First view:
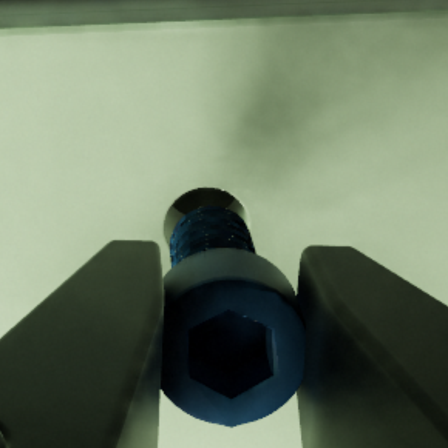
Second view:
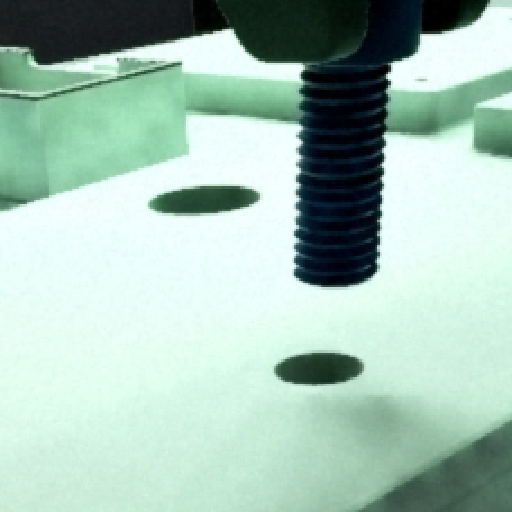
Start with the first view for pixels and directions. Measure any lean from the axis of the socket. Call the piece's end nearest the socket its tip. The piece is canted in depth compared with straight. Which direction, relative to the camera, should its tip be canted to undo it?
Toward the camera
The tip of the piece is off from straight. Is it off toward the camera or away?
away
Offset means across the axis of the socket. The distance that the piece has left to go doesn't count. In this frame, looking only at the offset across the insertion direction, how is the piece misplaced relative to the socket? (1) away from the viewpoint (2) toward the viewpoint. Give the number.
2
